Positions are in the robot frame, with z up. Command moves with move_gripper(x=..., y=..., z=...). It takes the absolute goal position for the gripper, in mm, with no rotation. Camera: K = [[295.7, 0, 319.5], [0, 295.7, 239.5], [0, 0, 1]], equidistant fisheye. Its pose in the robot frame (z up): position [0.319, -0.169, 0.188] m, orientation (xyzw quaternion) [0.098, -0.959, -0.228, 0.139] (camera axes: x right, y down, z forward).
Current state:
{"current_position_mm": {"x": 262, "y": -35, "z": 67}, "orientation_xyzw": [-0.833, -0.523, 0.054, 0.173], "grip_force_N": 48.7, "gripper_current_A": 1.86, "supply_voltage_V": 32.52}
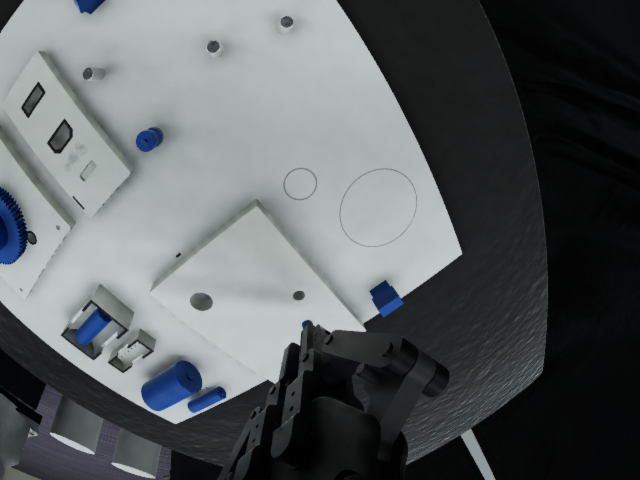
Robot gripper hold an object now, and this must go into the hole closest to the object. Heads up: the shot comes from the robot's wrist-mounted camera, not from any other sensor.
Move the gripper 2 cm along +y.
move_gripper(x=262, y=-15, z=67)

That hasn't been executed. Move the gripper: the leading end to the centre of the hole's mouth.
move_gripper(x=266, y=-44, z=47)
